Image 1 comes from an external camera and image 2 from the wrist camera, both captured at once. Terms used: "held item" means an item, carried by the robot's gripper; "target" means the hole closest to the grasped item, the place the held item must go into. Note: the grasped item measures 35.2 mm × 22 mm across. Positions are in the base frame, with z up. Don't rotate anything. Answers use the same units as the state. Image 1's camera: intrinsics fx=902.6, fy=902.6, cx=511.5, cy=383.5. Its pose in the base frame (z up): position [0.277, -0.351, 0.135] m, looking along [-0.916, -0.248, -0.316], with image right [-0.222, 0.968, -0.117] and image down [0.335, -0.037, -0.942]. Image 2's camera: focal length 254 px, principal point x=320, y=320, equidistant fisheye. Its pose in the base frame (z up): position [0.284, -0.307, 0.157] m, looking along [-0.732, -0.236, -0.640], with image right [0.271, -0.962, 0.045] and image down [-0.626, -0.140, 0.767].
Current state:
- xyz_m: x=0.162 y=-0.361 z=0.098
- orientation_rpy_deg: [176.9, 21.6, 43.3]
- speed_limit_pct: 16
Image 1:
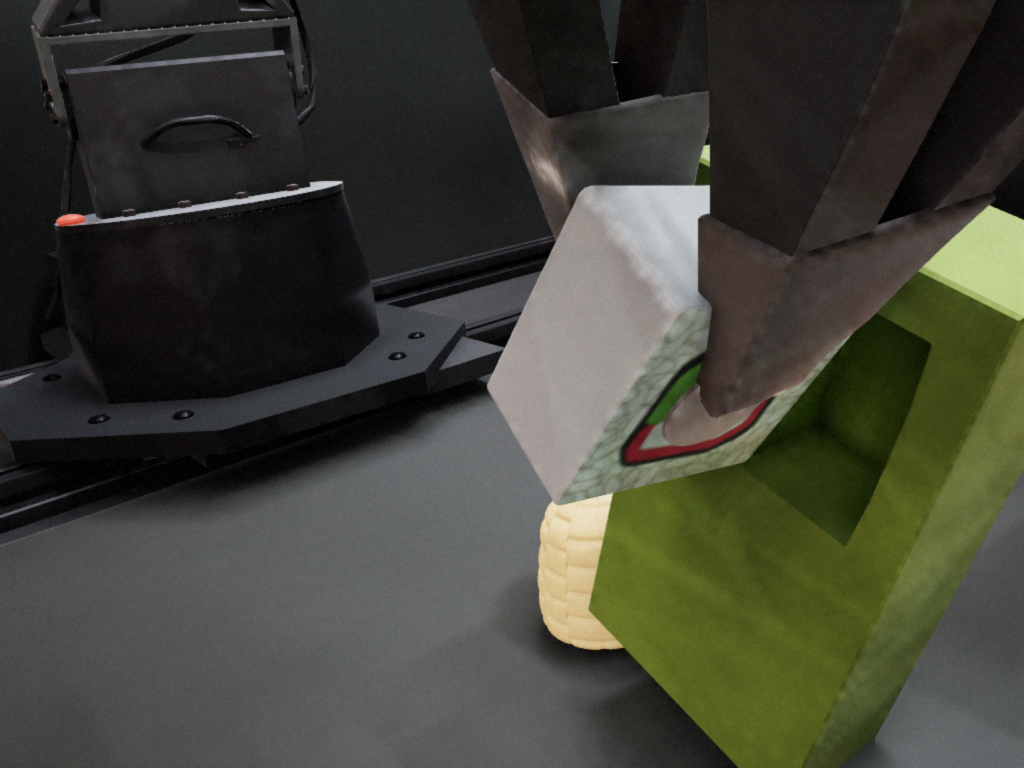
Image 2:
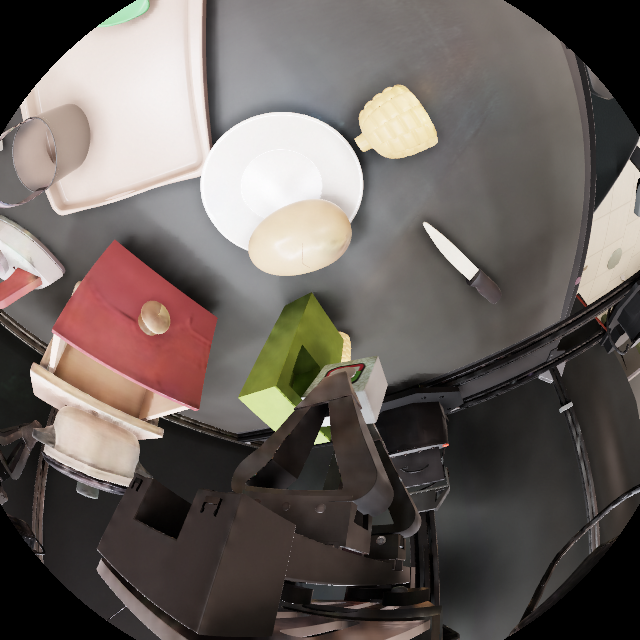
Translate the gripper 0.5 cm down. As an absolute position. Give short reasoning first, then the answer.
Now at x=0.162 y=-0.361 z=0.098
Move by x=0.000 y=0.000 z=-0.005
x: 0.162 + 0.000 = 0.162
y: -0.361 + 0.000 = -0.361
z: 0.098 - 0.005 = 0.093
Answer: x=0.162 y=-0.361 z=0.093
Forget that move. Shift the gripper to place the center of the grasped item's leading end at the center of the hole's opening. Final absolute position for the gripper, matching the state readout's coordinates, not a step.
x=0.159 y=-0.354 z=0.084
